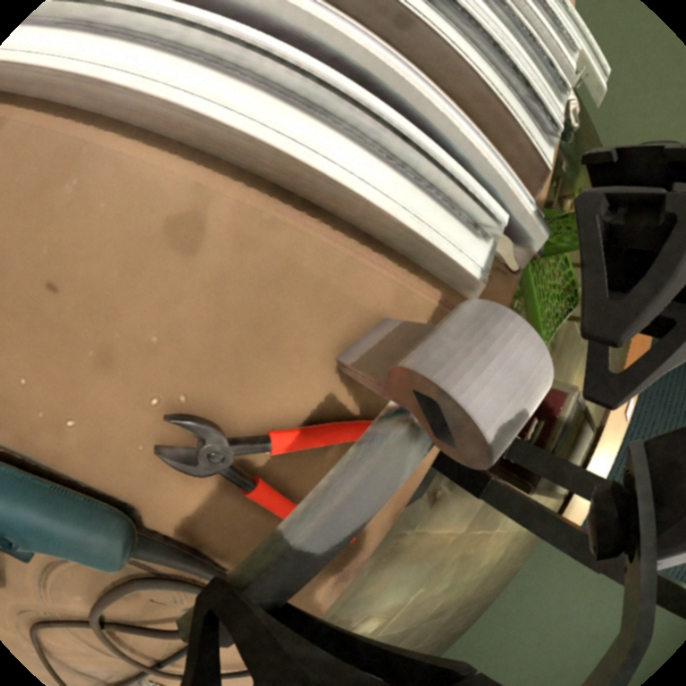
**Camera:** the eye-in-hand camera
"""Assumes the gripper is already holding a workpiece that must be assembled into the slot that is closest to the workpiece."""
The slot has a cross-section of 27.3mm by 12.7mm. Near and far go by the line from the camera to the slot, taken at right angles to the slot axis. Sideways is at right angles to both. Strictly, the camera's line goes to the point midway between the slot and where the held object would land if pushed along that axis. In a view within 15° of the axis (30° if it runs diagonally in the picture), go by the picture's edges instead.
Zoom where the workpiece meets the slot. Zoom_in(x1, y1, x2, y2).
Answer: zoom_in(150, 280, 540, 670)
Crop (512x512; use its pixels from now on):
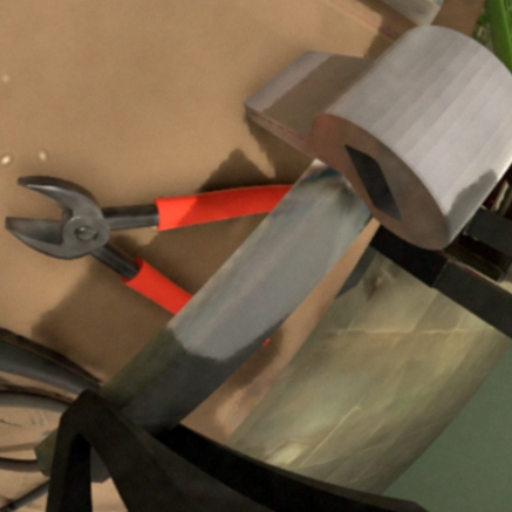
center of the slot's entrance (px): [375, 186]
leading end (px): [348, 190]
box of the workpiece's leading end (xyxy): [316, 159, 374, 215]
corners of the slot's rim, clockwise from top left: [342, 142], [376, 159], [404, 225], [374, 206]
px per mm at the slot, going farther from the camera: 1.2
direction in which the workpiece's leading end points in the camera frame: [0.66, -0.72, 0.22]
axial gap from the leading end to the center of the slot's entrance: 5.7 mm
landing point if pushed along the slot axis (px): [362, 175]
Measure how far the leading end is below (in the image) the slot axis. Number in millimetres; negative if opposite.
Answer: -4.4
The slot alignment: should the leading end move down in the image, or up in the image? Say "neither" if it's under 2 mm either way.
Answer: down
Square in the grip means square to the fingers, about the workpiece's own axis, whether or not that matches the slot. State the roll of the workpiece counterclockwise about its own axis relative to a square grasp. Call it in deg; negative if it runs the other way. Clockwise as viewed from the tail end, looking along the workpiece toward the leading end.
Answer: -9
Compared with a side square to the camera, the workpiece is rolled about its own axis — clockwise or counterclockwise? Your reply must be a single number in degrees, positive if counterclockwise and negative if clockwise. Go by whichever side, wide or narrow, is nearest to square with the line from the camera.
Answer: 36
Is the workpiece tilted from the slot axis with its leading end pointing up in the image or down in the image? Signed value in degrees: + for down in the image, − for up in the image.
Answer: -7
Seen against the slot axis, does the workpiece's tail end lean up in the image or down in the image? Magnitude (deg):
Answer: down, 7°
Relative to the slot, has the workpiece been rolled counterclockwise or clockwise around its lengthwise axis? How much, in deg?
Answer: clockwise, 6°
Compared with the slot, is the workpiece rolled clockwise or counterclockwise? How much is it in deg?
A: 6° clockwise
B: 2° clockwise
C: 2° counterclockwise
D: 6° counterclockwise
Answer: A
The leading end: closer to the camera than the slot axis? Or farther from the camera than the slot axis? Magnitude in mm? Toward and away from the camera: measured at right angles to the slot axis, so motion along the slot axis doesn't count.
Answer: farther, 1.2 mm
